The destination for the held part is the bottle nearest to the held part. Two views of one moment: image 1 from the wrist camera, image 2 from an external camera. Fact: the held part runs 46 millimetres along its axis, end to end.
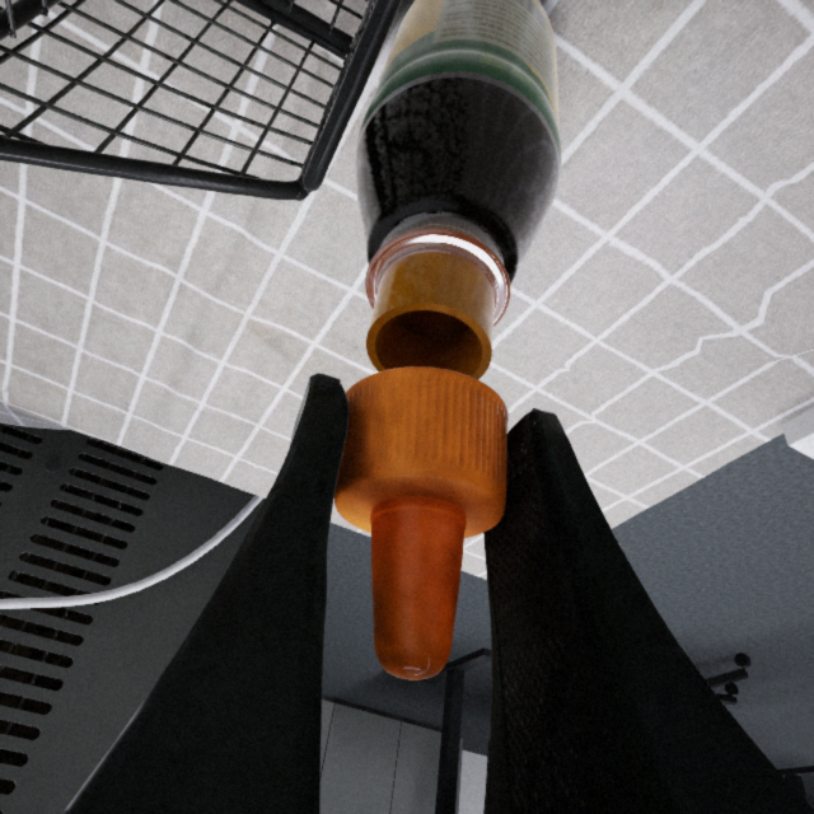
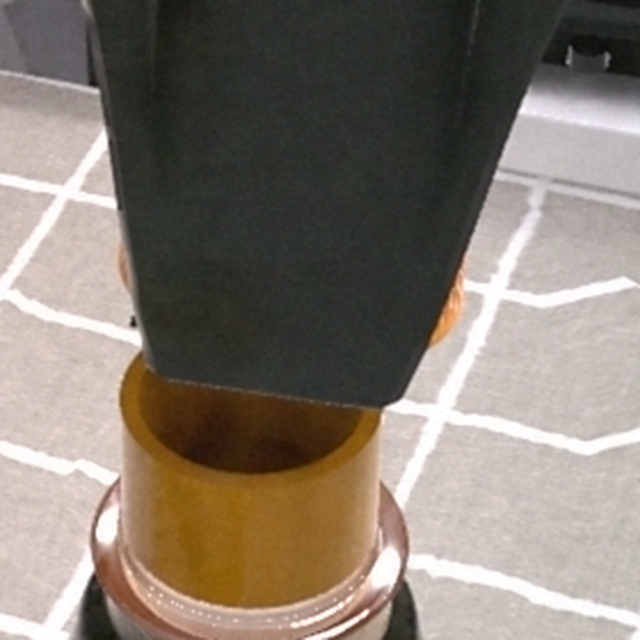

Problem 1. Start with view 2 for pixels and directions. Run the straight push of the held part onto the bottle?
No. Swing the held part's rear end 6° left and 5° closer to the camera, pivoting on its leading end. Shift the held part 3.3 mm left and 1.3 mm closer to the camera. Then slide it straight on.
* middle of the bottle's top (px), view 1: (428, 351)
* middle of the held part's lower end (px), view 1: (423, 415)
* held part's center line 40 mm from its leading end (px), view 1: (411, 636)
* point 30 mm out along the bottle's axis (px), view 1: (408, 477)
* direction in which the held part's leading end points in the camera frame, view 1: [0.06, -0.84, 0.54]
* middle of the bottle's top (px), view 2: (251, 396)
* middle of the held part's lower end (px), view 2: (289, 276)
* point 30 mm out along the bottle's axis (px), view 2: (256, 137)
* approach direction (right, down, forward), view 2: [0.01, 0.80, 0.60]
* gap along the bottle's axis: 13.6 mm
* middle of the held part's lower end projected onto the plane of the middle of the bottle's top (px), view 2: (286, 387)
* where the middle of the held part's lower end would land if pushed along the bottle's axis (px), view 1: (430, 364)
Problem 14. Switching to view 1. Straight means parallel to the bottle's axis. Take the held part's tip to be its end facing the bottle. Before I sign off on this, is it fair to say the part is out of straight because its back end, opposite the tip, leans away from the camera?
Yes
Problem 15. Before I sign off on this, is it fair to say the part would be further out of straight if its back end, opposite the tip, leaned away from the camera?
Yes
